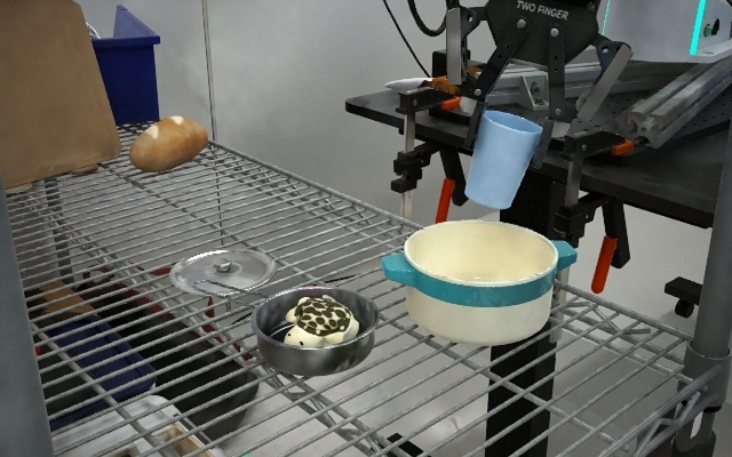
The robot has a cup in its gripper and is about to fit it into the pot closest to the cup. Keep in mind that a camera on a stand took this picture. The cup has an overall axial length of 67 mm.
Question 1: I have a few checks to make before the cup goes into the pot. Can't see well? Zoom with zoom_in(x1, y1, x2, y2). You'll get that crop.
zoom_in(340, 60, 620, 340)
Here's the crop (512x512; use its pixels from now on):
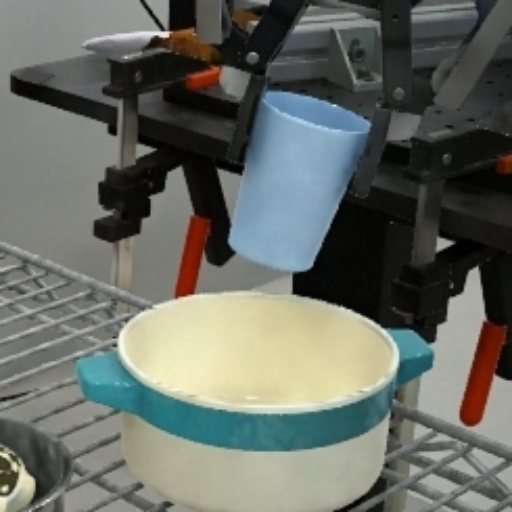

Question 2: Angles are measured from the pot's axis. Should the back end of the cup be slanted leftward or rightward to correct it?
It should be slanted leftward.

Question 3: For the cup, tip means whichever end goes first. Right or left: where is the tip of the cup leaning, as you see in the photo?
left

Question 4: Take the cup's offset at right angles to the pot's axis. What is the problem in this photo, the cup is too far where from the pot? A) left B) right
B

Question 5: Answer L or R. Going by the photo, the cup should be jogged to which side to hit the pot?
L

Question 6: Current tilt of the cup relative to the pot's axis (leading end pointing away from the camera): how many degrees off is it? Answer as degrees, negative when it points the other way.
-2

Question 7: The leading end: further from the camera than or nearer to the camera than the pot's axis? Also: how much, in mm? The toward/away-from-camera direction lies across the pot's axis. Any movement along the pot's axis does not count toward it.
Hard to tell from this view: somewhere between 2 mm further and 12 mm further. I'd look again from closer, or from another side.
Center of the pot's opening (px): (257, 344)
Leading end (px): (269, 254)
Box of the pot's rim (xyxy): [123, 292, 392, 405]
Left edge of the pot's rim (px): (123, 336)
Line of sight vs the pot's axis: 66°
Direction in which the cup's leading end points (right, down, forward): [-0.24, 0.89, 0.38]
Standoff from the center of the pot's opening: 41 mm
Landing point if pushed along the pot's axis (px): (264, 339)
